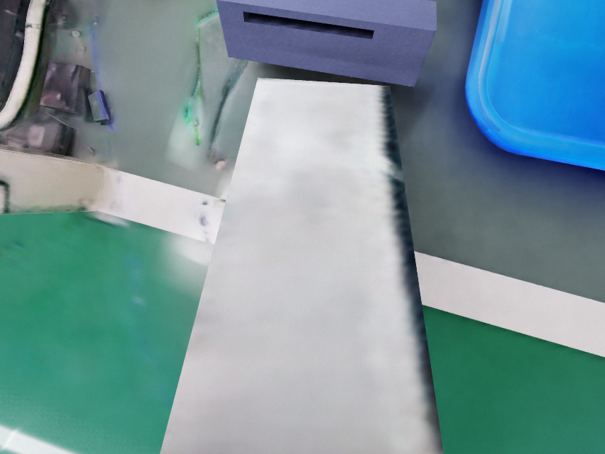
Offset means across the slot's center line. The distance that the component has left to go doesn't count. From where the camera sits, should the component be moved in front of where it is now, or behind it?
in front
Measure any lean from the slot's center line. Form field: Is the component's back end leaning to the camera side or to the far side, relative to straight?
The back end leans 4° to the camera side.
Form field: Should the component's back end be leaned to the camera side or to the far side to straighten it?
The back end should be leaned 4° to the far side.
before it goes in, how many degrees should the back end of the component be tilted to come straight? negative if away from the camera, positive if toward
-4°
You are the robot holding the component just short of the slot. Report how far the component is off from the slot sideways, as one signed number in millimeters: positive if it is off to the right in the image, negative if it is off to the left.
+21 mm
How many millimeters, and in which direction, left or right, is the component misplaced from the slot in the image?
21 mm, right
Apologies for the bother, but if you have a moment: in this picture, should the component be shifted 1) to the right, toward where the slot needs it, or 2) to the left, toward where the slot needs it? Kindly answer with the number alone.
2
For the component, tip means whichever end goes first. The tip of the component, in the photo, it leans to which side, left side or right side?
left
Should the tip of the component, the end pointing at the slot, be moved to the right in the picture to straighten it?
Yes
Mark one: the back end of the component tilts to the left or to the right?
right
